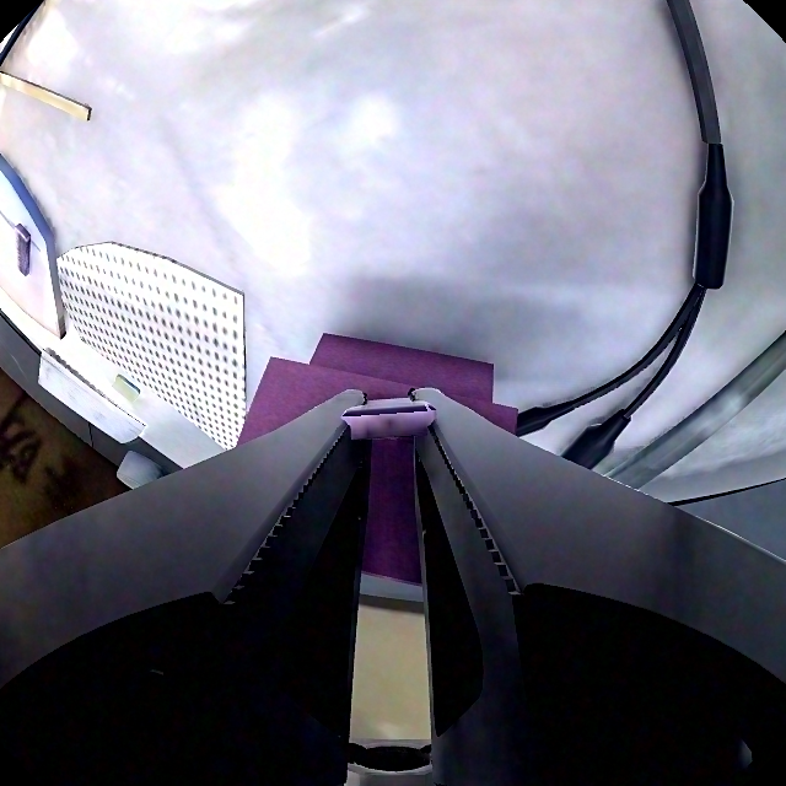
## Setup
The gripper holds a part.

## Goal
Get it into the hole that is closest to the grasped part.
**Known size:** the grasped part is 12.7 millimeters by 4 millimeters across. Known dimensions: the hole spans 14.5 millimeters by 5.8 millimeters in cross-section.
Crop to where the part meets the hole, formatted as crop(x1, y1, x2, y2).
crop(280, 200, 620, 540)
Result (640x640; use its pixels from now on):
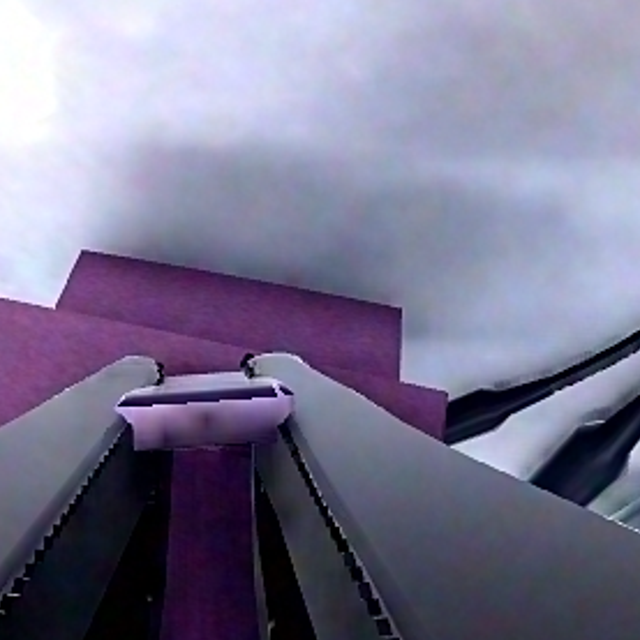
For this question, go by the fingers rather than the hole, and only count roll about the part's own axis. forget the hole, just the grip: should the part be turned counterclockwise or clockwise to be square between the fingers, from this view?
clockwise
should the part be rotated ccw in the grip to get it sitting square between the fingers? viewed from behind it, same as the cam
no
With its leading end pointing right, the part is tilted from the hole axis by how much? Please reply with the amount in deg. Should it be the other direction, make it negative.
1
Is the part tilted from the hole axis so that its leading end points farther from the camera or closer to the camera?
farther
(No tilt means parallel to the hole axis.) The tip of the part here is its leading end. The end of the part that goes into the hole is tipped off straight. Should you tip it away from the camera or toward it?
toward
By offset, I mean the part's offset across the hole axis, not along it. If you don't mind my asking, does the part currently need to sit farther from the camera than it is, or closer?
closer
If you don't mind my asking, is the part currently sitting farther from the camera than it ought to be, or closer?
farther
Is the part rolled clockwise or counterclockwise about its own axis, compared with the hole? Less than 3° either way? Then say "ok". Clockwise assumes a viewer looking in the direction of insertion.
counterclockwise
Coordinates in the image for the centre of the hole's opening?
(212, 427)
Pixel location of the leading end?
(212, 389)
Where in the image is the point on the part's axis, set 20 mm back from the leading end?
(209, 400)
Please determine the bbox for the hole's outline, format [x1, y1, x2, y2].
[151, 394, 272, 461]
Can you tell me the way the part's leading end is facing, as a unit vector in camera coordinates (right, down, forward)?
[0.01, -0.01, 1.00]
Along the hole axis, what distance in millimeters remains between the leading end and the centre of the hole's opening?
3.8 mm
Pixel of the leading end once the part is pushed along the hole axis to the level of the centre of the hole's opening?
(211, 400)
